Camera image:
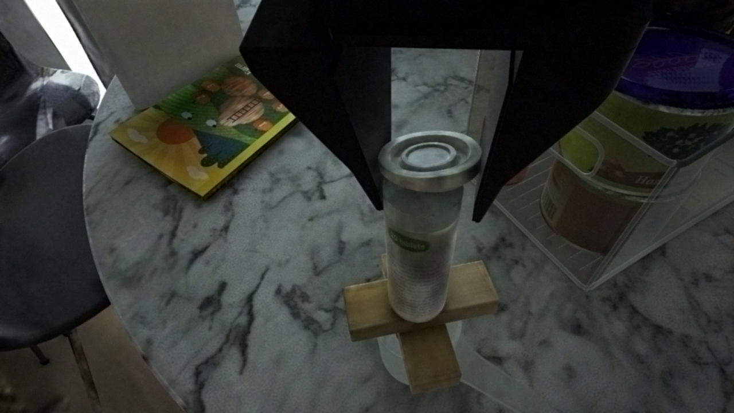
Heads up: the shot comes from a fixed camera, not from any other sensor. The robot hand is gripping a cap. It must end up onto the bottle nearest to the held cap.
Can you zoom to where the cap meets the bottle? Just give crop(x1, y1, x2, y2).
crop(370, 130, 520, 280)
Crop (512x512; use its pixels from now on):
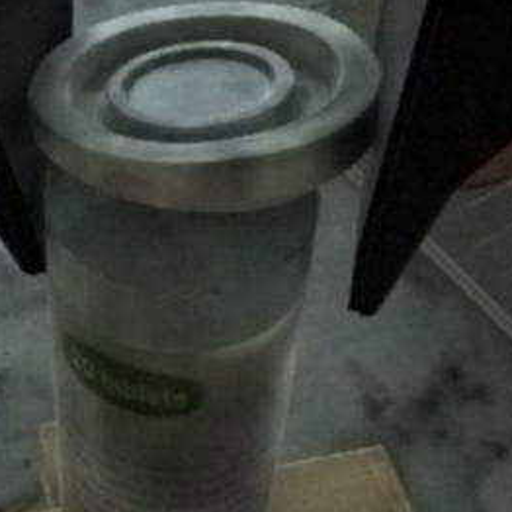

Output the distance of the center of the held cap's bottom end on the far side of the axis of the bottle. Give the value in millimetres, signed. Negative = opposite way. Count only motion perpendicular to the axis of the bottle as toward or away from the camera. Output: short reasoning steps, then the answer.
Bottom at (201, 131), bottle at (180, 189)
Gap along the axis ≈ 5.0 mm
Pushed straight on, it lands at (199, 166)
Its miss has a component of 23.5 px further from the camera
Scale that way ≈ 7.08 px/mm
Offset = 23.5 / 7.08 = 3.3 mm
Answer: 3.3

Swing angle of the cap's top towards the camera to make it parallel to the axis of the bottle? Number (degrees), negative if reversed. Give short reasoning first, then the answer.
Bottom at (201, 131)
10 mm back along its center line: (205, 43)
If it were straight, that would be at (207, 57)
The difference has a component of 15.2 px further from the camera
At about 6.99 px/mm, that's 15.2 / 6.99 = 2.2 mm
Its top leans asin(2.2 / 10) = 13° that way, so its bottom points nearer to the camera
Answer: 13
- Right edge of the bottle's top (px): (321, 197)
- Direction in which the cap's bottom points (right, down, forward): [0.06, 0.80, 0.60]
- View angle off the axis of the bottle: 43°
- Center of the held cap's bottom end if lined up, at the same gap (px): (182, 154)
